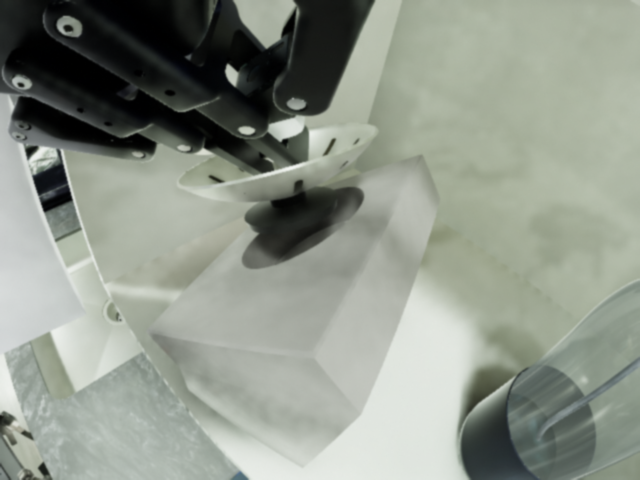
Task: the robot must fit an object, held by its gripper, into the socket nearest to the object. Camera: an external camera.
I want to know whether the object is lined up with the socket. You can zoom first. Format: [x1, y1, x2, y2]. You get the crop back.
[180, 120, 390, 330]
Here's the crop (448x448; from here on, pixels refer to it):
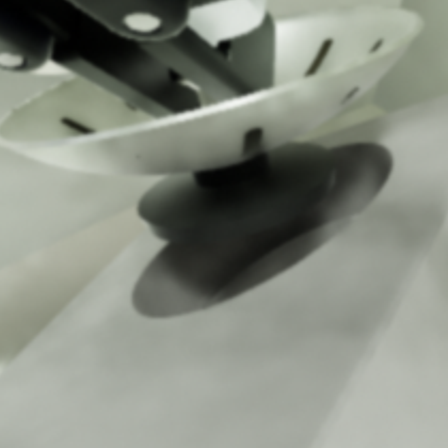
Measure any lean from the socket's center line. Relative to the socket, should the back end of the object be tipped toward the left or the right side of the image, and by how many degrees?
Toward the left side, 14.8 degrees
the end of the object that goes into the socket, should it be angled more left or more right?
right
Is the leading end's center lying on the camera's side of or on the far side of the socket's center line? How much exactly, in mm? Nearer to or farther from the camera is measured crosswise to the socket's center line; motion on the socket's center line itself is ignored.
camera's side, 1 mm
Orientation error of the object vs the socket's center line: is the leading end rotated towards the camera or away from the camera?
away
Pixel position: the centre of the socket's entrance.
(257, 221)
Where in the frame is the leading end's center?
(239, 196)
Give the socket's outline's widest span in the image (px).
300 px
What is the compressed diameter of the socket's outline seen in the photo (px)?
94 px
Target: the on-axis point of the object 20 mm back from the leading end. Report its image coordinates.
(214, 105)
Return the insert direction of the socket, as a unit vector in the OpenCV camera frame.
[0.47, 0.80, 0.37]
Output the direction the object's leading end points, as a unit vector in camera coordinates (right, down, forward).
[0.21, 0.87, 0.45]
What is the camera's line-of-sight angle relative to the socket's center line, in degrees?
72.6°
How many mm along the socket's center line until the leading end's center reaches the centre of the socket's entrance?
7 mm
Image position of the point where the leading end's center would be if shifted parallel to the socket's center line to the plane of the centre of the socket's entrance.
(256, 223)
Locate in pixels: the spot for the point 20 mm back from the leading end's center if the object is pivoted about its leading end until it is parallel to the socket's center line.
(189, 114)
